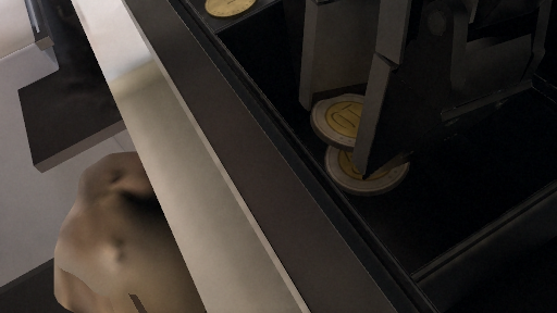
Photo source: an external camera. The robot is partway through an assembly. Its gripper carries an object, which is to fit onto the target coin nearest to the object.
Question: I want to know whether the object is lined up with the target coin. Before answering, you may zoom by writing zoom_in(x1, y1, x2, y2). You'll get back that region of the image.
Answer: zoom_in(260, 70, 430, 240)
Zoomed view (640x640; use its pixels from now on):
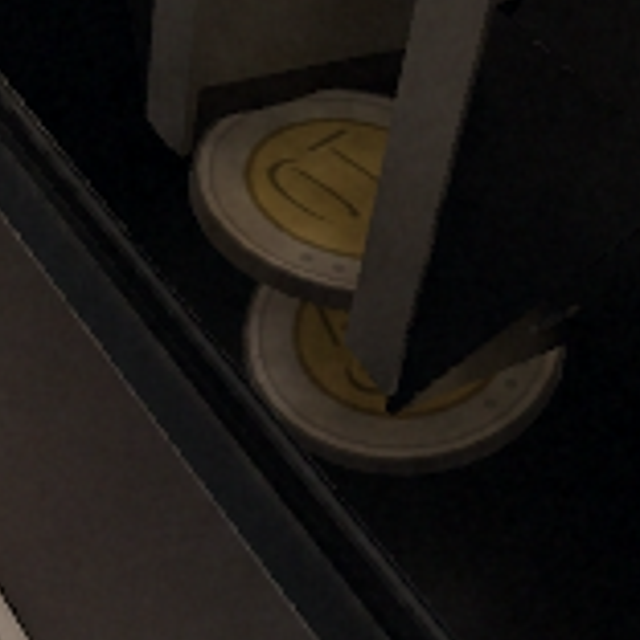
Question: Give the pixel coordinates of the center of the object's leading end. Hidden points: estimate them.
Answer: x=350, y=202
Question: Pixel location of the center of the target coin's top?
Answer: x=401, y=327
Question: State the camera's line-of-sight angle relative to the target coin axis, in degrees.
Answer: 36
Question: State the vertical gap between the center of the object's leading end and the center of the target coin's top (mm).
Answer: 9.5
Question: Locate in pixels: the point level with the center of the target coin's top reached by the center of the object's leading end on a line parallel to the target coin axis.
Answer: x=356, y=272
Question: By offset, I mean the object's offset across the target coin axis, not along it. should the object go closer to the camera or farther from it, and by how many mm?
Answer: closer to the camera, 6.2 mm
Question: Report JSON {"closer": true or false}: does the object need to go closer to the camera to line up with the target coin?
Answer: {"closer": true}
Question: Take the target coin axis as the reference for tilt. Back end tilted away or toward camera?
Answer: away
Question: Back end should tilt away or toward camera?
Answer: toward
